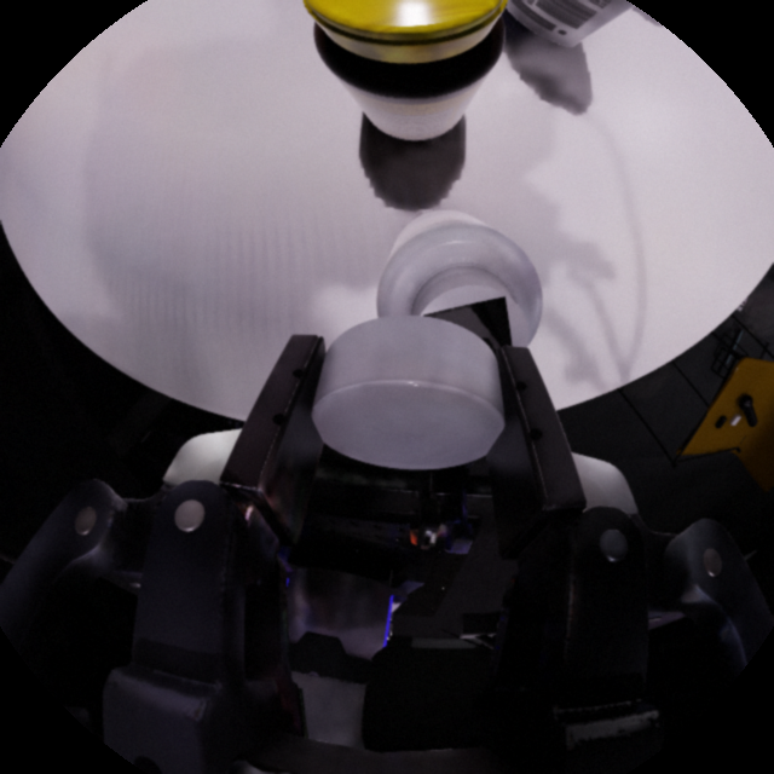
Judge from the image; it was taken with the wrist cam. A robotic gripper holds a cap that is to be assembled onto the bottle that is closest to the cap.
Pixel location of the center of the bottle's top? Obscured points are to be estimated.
(472,342)
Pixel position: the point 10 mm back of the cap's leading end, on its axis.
(408,419)
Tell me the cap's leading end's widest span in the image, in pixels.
175 px
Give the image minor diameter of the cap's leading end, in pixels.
105 px
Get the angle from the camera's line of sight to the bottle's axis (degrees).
28.9 degrees
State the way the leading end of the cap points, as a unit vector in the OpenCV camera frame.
[0.09, -0.83, 0.55]
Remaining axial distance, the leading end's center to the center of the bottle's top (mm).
14 mm
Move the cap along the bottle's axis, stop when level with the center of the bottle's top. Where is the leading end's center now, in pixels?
(412,348)
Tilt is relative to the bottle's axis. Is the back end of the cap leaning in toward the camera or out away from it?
away
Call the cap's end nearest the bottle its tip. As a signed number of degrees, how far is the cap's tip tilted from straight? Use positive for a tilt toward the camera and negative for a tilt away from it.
+20.0°
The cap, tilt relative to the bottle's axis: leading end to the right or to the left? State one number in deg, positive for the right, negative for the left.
4.2
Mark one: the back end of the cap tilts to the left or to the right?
left
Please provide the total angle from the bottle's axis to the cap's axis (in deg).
20.4 degrees
